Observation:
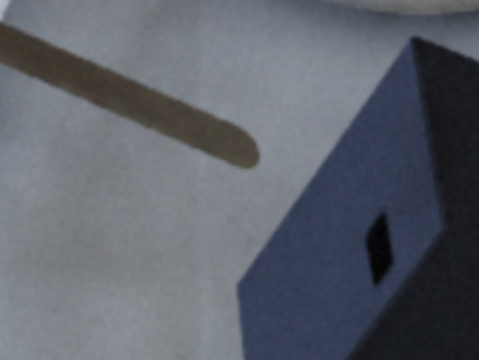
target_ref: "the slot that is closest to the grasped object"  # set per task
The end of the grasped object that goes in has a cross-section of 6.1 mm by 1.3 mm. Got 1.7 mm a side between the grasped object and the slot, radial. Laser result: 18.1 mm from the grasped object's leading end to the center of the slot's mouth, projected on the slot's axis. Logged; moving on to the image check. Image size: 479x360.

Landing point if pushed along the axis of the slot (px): (395, 206)

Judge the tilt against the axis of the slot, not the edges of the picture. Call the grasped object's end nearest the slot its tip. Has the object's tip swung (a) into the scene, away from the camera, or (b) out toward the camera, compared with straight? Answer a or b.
a
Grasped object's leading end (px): (255, 154)

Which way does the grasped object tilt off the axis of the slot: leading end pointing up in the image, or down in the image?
Down

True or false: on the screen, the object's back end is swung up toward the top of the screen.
True
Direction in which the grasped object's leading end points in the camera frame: [0.75, 0.34, 0.56]

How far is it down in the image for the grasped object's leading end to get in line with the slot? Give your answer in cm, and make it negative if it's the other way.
0.52
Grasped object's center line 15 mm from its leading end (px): (147, 106)
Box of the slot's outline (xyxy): [366, 212, 392, 284]
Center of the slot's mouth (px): (379, 249)

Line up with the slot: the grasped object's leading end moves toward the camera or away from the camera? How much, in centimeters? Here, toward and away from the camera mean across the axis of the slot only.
0.01 cm away

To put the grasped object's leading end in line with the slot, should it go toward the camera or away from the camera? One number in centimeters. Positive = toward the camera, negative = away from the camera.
-0.01
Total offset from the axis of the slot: 0.52 cm
